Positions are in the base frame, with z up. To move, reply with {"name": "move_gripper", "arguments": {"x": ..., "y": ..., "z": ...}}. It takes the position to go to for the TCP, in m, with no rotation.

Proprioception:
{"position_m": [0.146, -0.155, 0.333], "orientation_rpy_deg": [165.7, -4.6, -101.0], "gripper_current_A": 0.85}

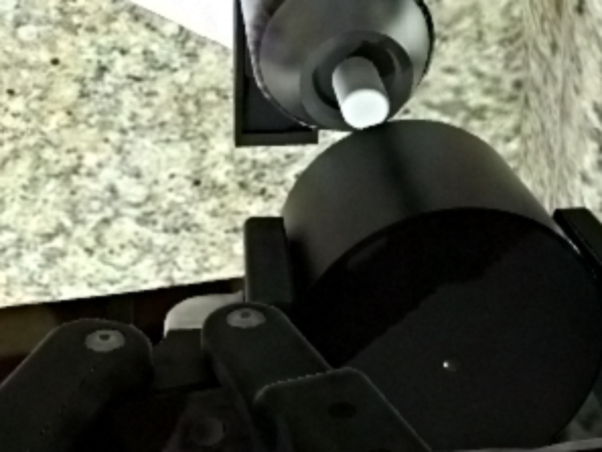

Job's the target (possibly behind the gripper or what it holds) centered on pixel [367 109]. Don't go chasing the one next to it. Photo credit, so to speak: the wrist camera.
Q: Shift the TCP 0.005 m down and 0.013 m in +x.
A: {"name": "move_gripper", "arguments": {"x": 0.159, "y": -0.155, "z": 0.328}}
